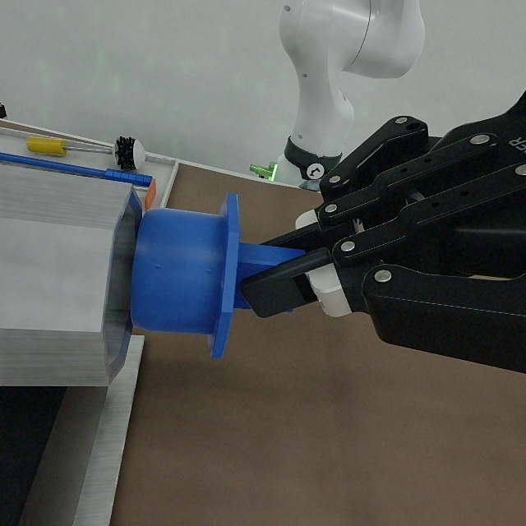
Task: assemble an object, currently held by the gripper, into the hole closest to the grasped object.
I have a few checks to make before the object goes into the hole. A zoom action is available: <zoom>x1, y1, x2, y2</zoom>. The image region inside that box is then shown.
<zoom>0, 70, 320, 390</zoom>
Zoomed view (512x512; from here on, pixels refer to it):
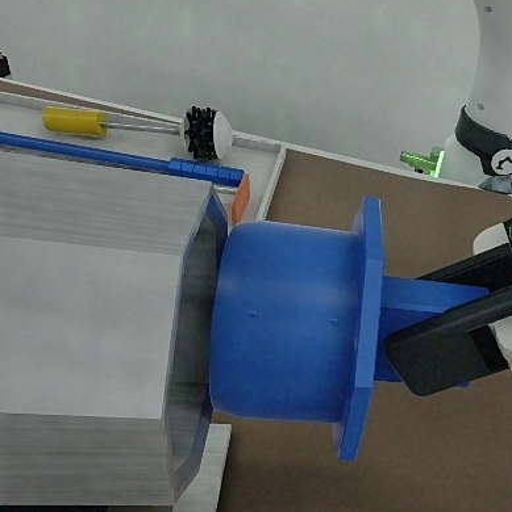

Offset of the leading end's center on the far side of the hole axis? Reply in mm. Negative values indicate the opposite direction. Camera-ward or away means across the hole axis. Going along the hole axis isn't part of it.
23.3

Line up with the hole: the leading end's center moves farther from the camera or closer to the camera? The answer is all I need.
closer

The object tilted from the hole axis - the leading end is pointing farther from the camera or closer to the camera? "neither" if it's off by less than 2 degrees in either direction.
neither

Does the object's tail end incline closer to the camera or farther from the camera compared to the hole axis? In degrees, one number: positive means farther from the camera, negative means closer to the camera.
-1

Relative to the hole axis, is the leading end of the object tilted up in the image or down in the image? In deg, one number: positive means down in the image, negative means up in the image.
0

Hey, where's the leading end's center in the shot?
[228, 316]

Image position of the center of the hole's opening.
[204, 339]

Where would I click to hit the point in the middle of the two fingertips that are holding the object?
[399, 346]

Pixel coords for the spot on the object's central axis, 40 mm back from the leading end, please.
[388, 330]

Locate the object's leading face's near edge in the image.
[211, 312]

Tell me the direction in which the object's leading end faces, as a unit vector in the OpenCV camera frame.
[-0.97, -0.10, -0.21]

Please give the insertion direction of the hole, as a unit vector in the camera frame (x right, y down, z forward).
[-0.97, -0.09, -0.23]

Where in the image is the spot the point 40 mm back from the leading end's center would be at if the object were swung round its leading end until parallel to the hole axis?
[388, 329]

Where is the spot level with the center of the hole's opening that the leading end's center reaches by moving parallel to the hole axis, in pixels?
[223, 315]
